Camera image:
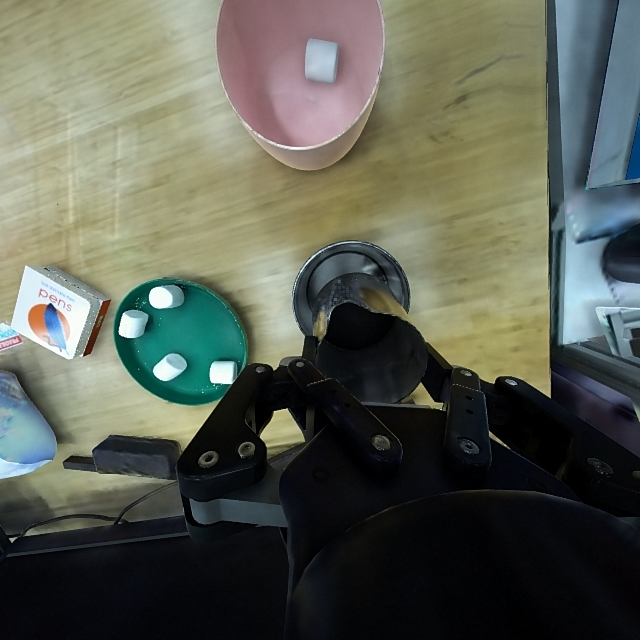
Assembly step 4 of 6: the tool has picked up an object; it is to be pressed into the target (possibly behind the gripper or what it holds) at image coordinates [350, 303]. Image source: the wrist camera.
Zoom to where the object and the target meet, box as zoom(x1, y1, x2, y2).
zoom(260, 200, 500, 440)
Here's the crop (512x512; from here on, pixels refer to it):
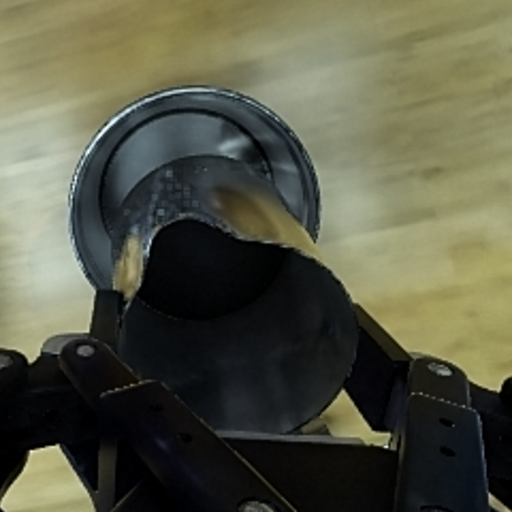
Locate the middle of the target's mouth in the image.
(192, 220)
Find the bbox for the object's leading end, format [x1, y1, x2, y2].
[111, 154, 292, 323]
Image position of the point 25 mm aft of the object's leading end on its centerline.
(208, 267)
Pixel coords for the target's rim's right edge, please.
(316, 221)
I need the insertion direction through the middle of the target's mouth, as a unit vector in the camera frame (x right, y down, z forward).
[0.06, -0.27, 0.96]
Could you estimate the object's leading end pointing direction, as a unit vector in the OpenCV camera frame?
[0.02, -0.38, 0.92]
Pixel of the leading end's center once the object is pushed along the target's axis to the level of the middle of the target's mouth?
(200, 240)
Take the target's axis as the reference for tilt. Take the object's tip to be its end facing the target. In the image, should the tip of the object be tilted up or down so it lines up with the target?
down
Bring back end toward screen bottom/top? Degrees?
Toward screen top, 6°
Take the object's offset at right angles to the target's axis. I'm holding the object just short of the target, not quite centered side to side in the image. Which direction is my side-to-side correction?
Leftward.
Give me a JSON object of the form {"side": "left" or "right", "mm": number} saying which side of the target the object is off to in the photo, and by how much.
{"side": "right", "mm": 3.8}
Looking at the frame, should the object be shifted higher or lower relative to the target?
Higher
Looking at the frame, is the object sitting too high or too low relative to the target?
Too low
